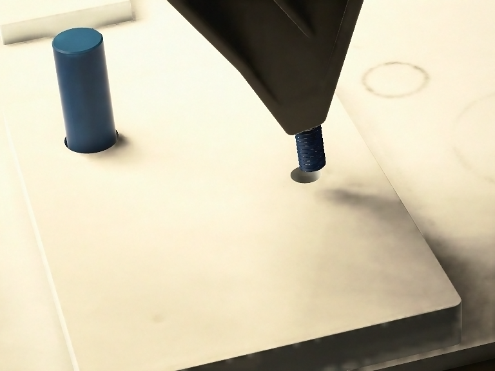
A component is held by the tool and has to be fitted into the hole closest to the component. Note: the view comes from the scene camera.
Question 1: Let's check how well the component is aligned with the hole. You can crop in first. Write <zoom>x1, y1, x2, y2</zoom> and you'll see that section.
<zoom>250, 90, 390, 230</zoom>
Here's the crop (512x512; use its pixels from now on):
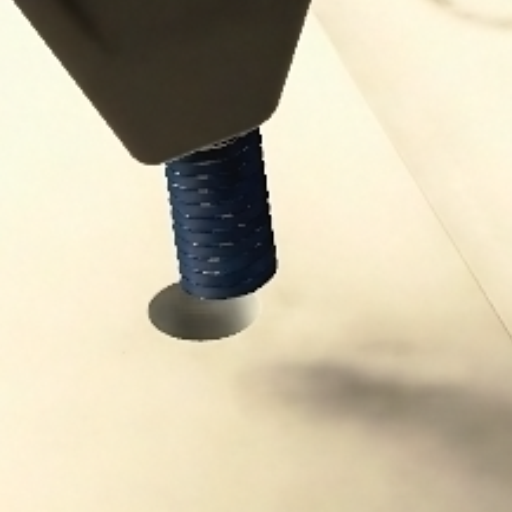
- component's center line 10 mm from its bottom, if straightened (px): (222, 171)
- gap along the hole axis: 9 mm
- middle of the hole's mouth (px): (204, 307)
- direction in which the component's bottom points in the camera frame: [0.13, 0.83, 0.54]
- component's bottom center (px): (229, 274)
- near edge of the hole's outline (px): (205, 339)

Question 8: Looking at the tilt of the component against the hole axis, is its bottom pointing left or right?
right

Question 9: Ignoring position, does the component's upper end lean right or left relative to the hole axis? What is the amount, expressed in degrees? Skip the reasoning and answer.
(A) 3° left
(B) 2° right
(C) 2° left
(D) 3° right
A
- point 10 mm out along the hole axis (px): (197, 207)
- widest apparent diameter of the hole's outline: 111 px
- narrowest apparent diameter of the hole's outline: 63 px

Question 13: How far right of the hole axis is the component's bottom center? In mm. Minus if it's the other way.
2

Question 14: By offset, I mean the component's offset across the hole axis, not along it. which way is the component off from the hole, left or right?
right
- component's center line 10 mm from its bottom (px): (215, 170)
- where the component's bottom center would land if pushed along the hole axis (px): (234, 363)

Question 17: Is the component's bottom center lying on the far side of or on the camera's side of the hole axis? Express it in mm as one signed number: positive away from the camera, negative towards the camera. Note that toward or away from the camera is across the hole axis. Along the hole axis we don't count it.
-8

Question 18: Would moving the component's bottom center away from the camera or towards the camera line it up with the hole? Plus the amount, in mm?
away, 8 mm
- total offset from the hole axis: 9 mm
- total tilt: 4°
